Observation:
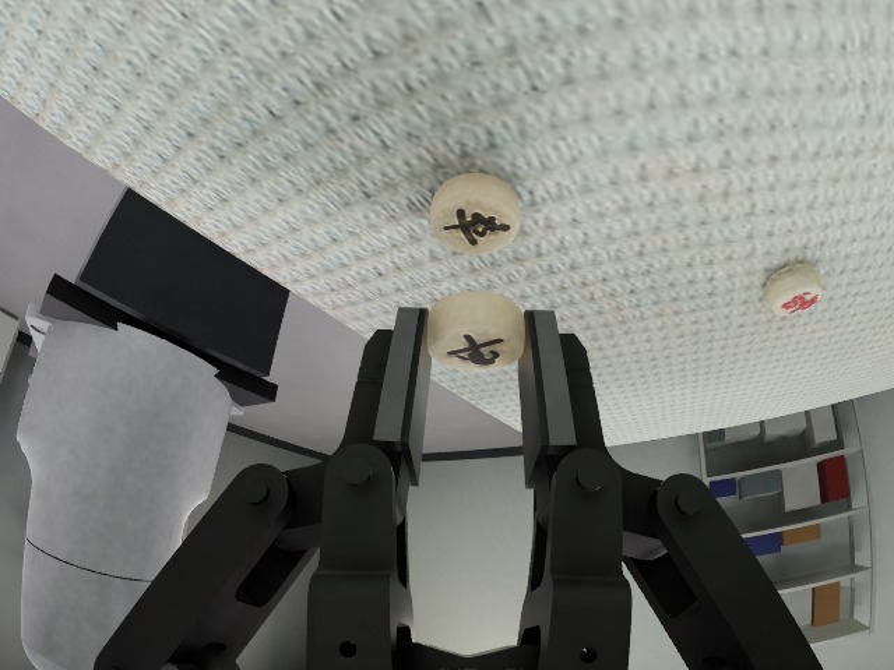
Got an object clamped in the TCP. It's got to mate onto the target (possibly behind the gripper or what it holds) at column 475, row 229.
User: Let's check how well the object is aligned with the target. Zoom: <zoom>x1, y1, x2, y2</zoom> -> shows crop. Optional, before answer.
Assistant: <zoom>350, 140, 630, 420</zoom>
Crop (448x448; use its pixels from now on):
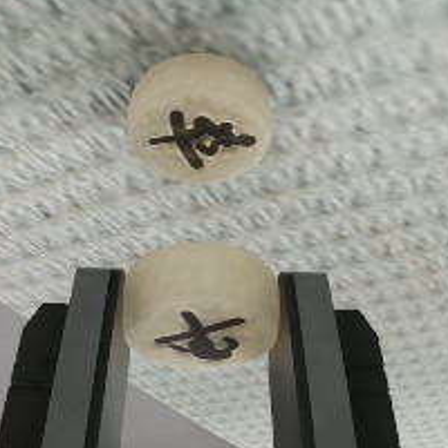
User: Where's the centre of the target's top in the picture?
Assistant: [199, 144]
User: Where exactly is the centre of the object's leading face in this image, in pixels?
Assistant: [200, 279]
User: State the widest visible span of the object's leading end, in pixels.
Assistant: 151
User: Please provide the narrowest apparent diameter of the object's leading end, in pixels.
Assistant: 77
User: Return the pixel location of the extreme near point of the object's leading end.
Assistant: [202, 237]
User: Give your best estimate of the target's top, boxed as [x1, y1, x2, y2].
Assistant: [129, 95, 269, 186]
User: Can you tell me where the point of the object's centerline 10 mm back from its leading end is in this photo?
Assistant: [200, 336]
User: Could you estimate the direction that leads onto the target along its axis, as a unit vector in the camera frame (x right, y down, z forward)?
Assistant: [0.05, -0.89, 0.45]
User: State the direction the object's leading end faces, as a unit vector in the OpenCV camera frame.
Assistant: [0.04, -0.88, 0.47]
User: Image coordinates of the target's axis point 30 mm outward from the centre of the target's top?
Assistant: [195, 301]
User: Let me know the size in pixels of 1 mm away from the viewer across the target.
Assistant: 3.9
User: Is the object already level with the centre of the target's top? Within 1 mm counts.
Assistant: no
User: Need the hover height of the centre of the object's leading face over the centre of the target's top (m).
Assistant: 0.023
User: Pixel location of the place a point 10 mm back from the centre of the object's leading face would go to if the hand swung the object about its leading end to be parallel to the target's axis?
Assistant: [199, 337]
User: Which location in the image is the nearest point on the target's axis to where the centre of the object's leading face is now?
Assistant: [196, 258]
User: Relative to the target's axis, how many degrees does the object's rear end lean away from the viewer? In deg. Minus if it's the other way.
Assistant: -1
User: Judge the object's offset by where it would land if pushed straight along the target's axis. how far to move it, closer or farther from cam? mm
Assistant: closer, 6 mm
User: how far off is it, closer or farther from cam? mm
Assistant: farther, 6 mm
